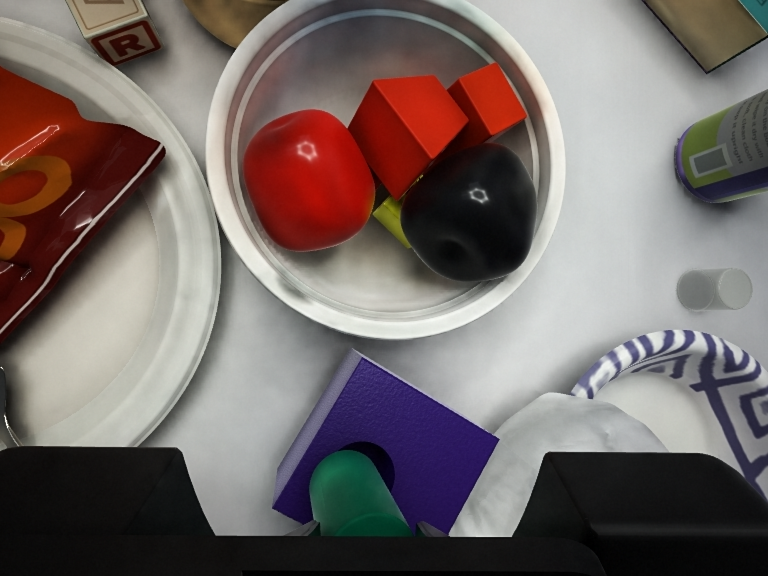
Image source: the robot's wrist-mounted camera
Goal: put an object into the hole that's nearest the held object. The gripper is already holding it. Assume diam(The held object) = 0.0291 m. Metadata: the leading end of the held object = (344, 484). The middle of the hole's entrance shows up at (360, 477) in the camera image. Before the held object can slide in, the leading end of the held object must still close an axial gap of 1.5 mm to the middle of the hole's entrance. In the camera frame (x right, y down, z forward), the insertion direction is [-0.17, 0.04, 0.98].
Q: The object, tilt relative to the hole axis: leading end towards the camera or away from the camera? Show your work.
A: Leading end at (344, 484)
30 mm back along its center line: (356, 518)
If it were straight, that would be at (352, 516)
The difference has a component of 3.3 px away from the camera
At about 2.83 px/mm, that's 3.3 / 2.83 = 1.2 mm
Its rear end leans asin(1.2 / 30) = 2° that way, so its leading end points towards the camera
=> towards
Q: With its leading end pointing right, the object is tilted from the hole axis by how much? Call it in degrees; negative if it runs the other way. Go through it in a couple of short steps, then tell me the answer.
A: Leading end at (344, 484)
30 mm back along its center line: (356, 518)
If it were straight, that would be at (352, 516)
The difference has a component of 3.2 px right
At about 2.91 px/mm, that's 3.2 / 2.91 = 1.1 mm
Its rear end leans asin(1.1 / 30) = 2° that way, so its leading end points left
=> -2
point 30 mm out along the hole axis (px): (370, 507)
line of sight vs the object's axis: 23°
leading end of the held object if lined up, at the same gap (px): (360, 478)
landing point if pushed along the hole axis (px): (344, 483)
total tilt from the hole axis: 3°
